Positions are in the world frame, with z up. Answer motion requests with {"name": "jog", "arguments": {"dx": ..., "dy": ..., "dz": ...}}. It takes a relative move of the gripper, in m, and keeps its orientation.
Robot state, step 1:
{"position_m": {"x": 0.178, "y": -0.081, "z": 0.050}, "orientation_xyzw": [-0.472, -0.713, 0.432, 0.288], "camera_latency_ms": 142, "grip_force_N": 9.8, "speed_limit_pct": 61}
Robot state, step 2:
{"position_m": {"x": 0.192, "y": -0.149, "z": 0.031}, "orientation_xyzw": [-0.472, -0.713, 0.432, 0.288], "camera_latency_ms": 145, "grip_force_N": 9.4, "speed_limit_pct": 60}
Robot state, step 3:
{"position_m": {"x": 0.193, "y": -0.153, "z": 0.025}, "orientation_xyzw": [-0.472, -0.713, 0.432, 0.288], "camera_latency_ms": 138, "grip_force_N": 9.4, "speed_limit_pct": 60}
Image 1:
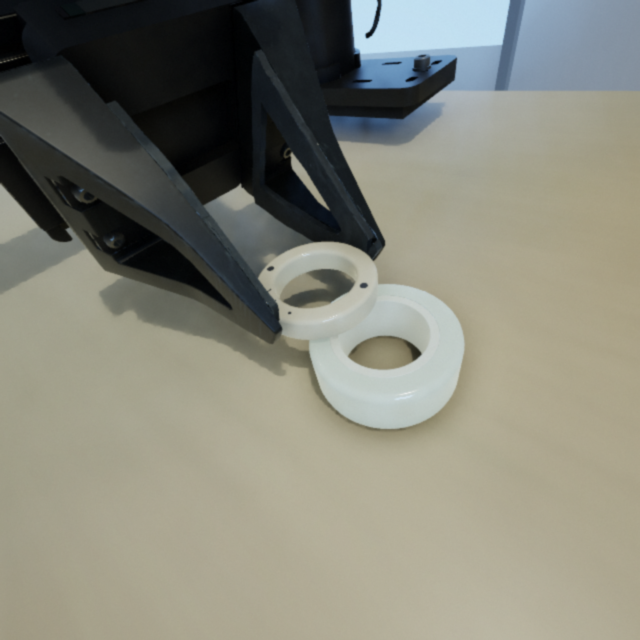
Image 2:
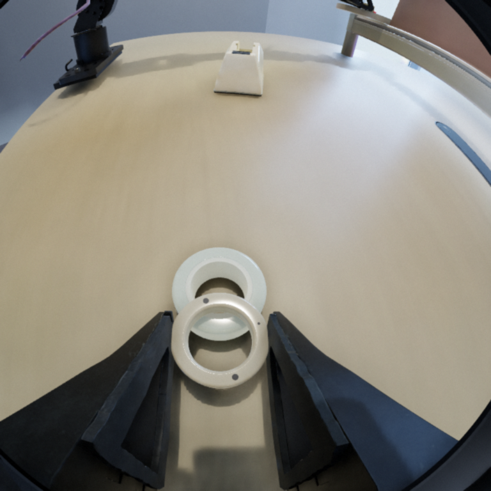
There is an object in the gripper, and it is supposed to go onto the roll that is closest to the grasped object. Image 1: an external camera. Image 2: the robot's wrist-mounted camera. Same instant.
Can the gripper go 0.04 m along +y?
{"name": "jog", "arguments": {"dx": 0.000, "dy": 0.040, "dz": 0.000}}
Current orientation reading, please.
[-0.472, -0.713, 0.432, 0.288]
